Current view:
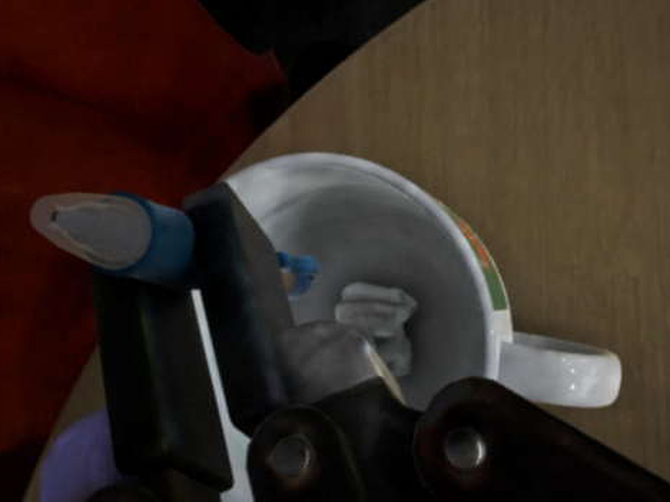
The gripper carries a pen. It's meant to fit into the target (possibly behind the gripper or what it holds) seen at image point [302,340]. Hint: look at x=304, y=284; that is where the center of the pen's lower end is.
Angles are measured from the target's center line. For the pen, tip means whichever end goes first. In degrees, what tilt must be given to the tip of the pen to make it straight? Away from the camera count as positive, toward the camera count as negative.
-11°
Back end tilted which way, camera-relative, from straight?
Toward the camera.
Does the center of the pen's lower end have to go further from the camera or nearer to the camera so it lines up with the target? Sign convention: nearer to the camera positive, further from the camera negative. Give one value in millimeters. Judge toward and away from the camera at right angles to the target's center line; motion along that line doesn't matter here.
-11
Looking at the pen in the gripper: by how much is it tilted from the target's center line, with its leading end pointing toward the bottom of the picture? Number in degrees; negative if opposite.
+1
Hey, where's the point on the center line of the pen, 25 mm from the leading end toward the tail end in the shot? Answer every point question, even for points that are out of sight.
x=286, y=279
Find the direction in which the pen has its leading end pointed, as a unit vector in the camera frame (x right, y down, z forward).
[0.13, 0.12, 0.98]
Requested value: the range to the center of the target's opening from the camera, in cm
24.4 cm
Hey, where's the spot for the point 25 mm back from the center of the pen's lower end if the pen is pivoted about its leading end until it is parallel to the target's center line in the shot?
x=268, y=282
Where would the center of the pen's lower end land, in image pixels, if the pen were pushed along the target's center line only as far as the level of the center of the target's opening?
x=331, y=285
